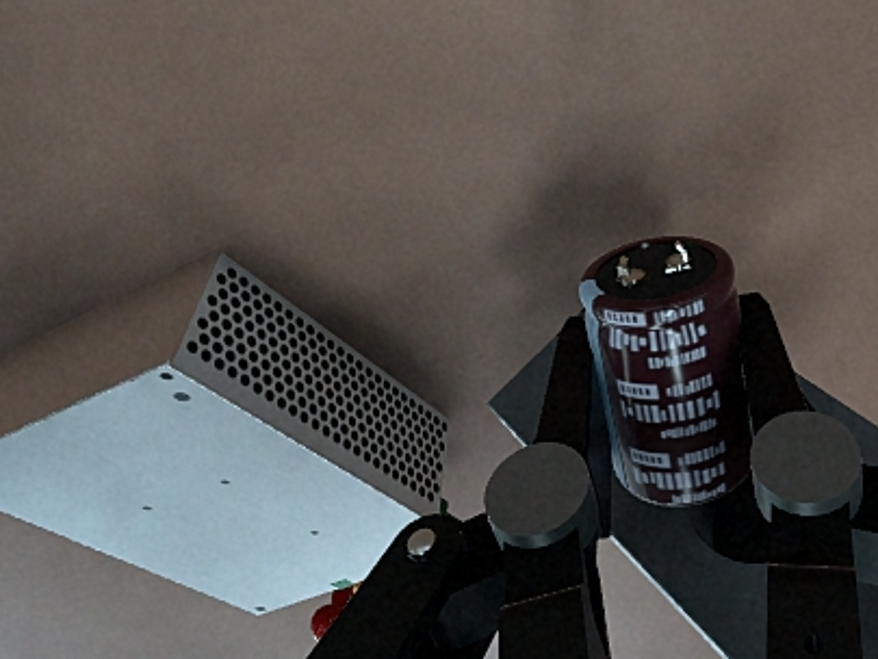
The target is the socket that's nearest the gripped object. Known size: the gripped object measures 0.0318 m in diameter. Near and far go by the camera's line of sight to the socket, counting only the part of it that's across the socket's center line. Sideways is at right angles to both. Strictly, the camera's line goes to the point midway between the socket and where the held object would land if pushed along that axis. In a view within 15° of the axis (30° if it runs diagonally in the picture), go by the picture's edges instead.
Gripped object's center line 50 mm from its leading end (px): (652, 251)
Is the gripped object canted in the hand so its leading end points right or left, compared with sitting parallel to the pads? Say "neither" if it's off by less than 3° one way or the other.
neither
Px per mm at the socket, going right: 4.3
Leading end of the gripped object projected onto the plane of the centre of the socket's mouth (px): (710, 496)
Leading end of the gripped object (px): (685, 455)
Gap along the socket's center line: 20.7 mm
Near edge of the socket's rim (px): (798, 550)
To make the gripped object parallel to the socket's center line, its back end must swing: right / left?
Left
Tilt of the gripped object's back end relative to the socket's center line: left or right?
Right
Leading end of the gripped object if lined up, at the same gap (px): (735, 439)
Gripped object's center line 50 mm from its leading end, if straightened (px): (606, 326)
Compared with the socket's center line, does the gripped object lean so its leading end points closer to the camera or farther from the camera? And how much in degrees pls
Closer, 18.2°
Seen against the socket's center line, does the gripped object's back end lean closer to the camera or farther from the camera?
Farther
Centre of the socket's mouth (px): (756, 481)
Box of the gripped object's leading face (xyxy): [615, 409, 757, 509]
